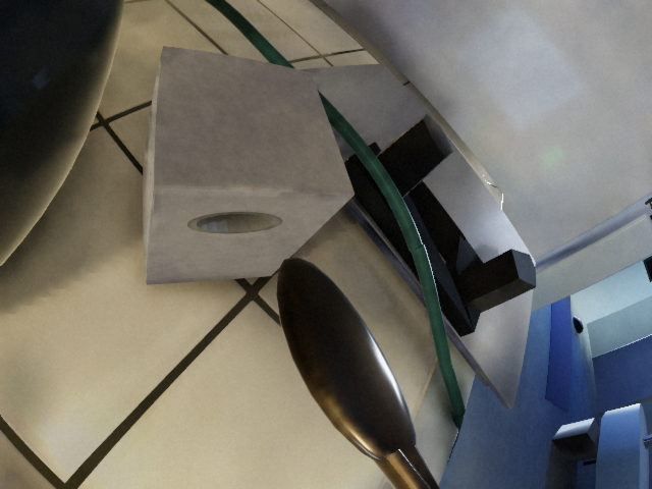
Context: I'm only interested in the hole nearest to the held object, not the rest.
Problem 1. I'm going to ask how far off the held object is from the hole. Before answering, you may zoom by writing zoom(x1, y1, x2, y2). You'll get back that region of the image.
zoom(80, 99, 470, 489)
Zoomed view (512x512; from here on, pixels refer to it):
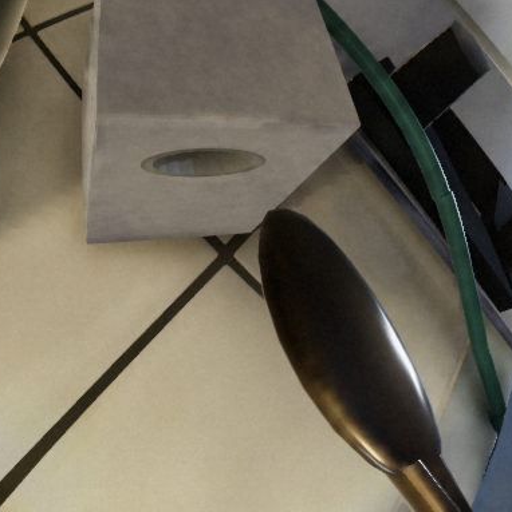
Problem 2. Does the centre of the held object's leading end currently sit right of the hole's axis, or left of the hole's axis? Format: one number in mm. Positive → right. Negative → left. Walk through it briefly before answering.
Leading end at (277, 208), hole at (205, 163)
Gap along the axis ≈ 12.7 mm
Pushed straight in, it lands at (264, 154)
Its miss has a component of 59.9 px right
Scale that way ≈ 4.64 px/mm
Offset = 59.9 / 4.64 = 12.9 mm
Answer: 12.9
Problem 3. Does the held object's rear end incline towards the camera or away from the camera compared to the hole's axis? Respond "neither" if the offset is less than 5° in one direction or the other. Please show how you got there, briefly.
If it were straight, the held object would be seen about 71° from end-on
It's seen about 56° from end-on
Its rear end leans 71 - 56 = 15° towards the camera, so its leading end points away from the camera
Answer: towards
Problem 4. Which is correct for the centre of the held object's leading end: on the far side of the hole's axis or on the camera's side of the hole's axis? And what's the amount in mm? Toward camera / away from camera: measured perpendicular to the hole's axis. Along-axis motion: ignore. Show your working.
Leading end at (277, 208), hole at (205, 163)
Gap along the axis ≈ 12.7 mm
Pushed straight in, it lands at (264, 154)
Its miss has a component of 3.3 px away from the camera
Scale that way ≈ 2.07 px/mm
Offset = 3.3 / 2.07 = 1.6 mm
Answer: 1.6 mm to the far side
